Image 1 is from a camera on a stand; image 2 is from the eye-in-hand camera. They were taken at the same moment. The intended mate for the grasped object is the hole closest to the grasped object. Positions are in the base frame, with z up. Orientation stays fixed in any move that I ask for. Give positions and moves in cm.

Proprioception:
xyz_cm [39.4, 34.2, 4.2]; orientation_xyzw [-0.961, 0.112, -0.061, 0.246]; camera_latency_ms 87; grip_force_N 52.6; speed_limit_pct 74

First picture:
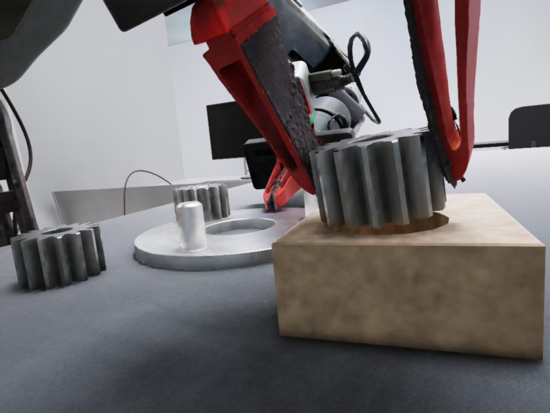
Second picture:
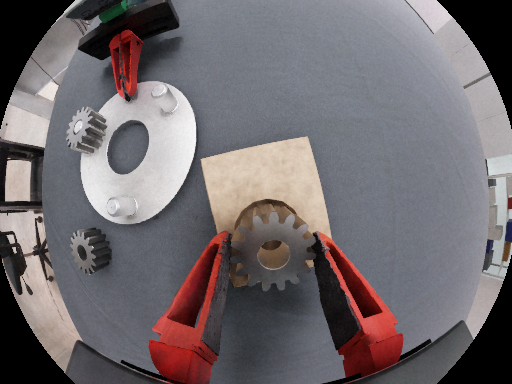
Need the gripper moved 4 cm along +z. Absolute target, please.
[39.4, 34.2, 8.2]
